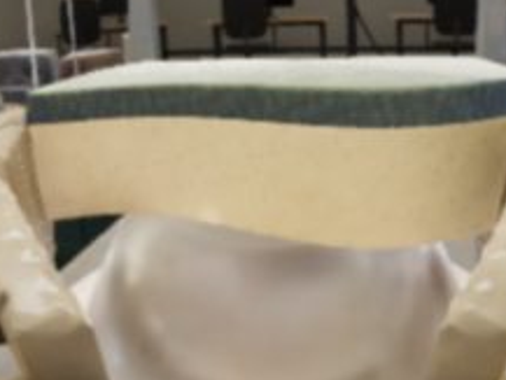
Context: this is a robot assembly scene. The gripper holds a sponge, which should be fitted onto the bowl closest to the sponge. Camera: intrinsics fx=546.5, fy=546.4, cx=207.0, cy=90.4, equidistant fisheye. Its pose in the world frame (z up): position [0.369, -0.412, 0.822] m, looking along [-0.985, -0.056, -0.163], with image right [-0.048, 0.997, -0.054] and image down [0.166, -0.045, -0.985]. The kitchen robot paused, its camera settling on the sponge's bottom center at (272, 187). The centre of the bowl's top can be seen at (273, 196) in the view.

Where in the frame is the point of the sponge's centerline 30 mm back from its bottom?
(267, 70)

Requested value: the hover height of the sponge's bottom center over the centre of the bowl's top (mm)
5.7 mm

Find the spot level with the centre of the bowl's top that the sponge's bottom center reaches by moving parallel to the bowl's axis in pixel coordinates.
(272, 208)

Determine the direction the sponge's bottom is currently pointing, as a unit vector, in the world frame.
[0.05, 0.00, -1.00]

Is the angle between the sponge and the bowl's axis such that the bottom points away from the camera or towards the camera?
Towards

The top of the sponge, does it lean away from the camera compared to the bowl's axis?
Yes

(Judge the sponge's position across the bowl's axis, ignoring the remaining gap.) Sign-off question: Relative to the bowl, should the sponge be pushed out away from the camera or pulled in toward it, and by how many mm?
Out away from the camera, 8.6 mm

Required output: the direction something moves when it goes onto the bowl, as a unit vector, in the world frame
[0.00, 0.00, -1.00]

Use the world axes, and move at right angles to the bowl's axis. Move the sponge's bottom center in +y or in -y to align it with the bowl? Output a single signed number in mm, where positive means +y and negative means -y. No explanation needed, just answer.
0.9

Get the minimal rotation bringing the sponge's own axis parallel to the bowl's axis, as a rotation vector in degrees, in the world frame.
[0, 3, 0]

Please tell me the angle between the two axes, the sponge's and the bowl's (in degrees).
3°
